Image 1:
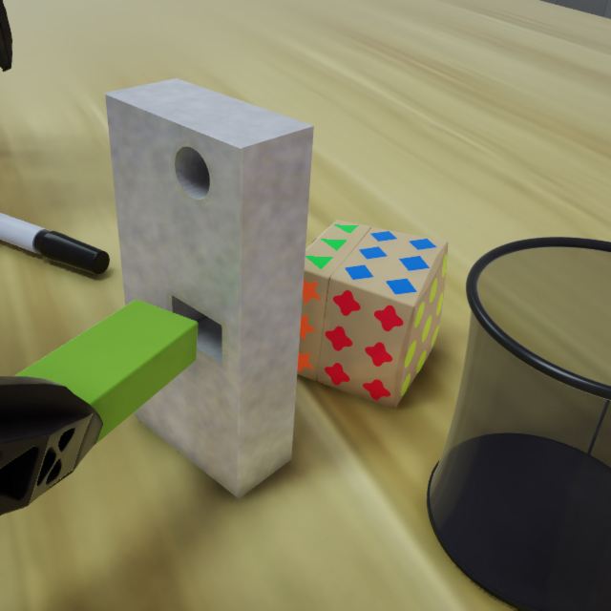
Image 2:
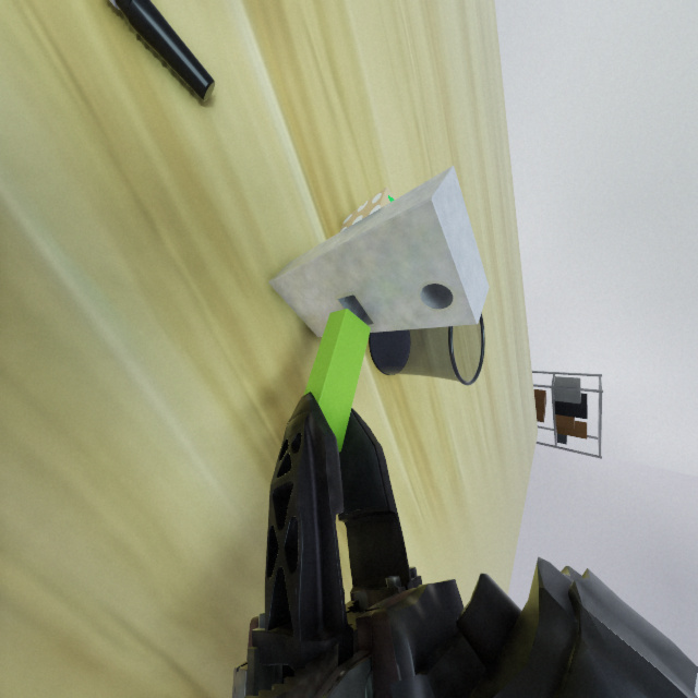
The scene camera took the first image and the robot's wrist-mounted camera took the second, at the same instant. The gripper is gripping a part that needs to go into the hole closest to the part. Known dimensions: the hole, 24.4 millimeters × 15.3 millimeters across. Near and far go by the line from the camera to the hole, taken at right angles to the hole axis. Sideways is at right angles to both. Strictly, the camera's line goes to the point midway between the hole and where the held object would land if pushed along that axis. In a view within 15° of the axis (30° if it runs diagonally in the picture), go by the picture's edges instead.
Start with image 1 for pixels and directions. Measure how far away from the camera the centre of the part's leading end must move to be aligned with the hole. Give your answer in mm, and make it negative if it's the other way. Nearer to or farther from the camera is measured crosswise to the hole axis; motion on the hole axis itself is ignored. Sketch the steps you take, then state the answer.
Image 1: leading end at (166, 329), hole at (196, 329)
Image 2: leading end at (351, 320), hole at (355, 311)
Let g be the gap along the axis, d the offset away from image 1's camera, and s the offset downward in image 1
s ≈ -4.4 mm
In image 1 it looks 8.2 mm out along the axis: 0.85 g + 0.52 d + 0.01 s = 8.2
In image 2 it looks 0.5 mm across the axis (right is positive): -0.98 d + 0.19 s = 0.5
Solving: g = 10.5 mm, d = -1.4 mm
Answer: 1.4
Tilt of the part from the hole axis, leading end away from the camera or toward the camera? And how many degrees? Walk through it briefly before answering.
If it were straight, the part would be seen about 61° from end-on
It's seen about 45° from end-on
Its back end leans 61 - 45 = 16° toward the camera, so its leading end points away from the camera
Answer: Away, 16 degrees
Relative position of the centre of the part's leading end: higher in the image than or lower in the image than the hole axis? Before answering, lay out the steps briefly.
Leading end at (166, 329), hole at (196, 329)
Gap along the axis ≈ 10.5 mm
Pushed straight in, it lands at (192, 316)
Its miss has a component of 13.4 px up in the image
Scale that way ≈ 3.08 px/mm
Offset = 13.4 / 3.08 = 4.4 mm
Answer: Higher
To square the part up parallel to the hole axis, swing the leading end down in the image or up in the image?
Down
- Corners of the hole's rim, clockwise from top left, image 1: (171, 294), (221, 325), (222, 364), (173, 332)
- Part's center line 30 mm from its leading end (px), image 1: (103, 374)
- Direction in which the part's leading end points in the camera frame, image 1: [0.42, -0.40, 0.81]
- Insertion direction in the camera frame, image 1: [0.67, -0.37, 0.65]
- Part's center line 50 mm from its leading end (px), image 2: (328, 400)
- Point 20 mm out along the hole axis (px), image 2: (340, 333)
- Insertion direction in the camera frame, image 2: [0.48, -0.75, 0.45]
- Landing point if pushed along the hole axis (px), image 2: (358, 308)
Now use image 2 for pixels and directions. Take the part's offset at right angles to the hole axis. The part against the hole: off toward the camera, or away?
toward the camera
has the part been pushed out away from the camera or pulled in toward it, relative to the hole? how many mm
pulled in toward the camera, 4.5 mm
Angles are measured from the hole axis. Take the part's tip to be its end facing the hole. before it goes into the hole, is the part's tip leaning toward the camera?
yes
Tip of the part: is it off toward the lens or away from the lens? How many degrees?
Toward the lens, 5°
